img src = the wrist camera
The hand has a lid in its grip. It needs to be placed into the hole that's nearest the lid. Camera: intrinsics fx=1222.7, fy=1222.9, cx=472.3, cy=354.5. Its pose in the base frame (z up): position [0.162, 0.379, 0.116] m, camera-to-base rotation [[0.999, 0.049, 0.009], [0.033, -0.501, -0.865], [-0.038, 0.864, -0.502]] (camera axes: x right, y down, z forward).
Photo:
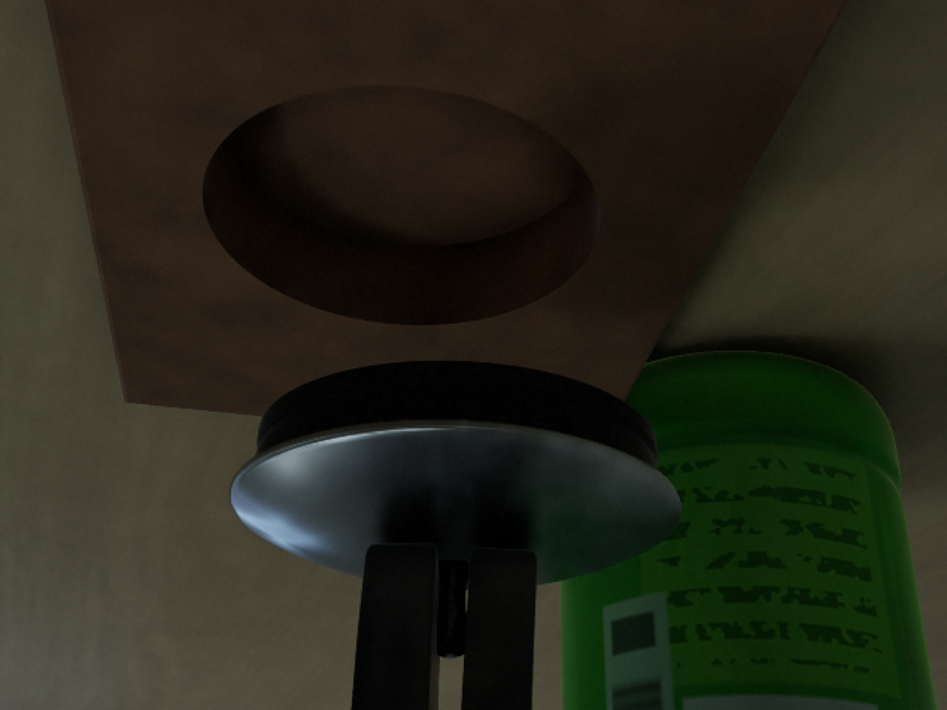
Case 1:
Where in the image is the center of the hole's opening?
(402, 221)
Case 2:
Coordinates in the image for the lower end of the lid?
(457, 446)
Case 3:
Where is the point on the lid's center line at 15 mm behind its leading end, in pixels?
(452, 572)
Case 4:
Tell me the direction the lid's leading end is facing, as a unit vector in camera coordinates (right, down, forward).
[0.03, -0.89, 0.45]
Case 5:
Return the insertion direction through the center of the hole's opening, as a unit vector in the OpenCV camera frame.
[0.04, -0.86, 0.50]
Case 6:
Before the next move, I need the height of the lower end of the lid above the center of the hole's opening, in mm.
34.1
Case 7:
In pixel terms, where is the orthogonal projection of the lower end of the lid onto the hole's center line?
(382, 454)
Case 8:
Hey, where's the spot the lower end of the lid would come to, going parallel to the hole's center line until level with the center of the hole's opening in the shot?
(468, 211)
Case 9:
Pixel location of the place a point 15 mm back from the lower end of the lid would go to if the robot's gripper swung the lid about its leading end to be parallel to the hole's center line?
(451, 569)
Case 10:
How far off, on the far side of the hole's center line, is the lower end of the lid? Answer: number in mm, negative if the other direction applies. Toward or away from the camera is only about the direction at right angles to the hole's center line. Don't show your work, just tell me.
-3.3
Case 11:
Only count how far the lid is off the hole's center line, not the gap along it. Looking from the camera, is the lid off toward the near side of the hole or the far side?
Near side
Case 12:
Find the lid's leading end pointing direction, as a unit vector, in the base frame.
[-0.01, 0.06, -1.00]
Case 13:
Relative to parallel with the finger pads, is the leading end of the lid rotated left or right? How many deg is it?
1° left
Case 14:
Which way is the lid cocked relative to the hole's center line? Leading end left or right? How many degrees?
1° left
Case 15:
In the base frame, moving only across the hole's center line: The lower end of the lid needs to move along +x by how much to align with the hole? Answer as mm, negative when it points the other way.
-8.8
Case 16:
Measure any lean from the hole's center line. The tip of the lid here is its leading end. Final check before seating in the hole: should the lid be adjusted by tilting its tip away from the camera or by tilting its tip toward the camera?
It should be adjusted by tilting its tip 3° away from the camera.
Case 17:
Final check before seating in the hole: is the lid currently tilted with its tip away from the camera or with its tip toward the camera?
It is tilted with its tip 3° toward the camera.
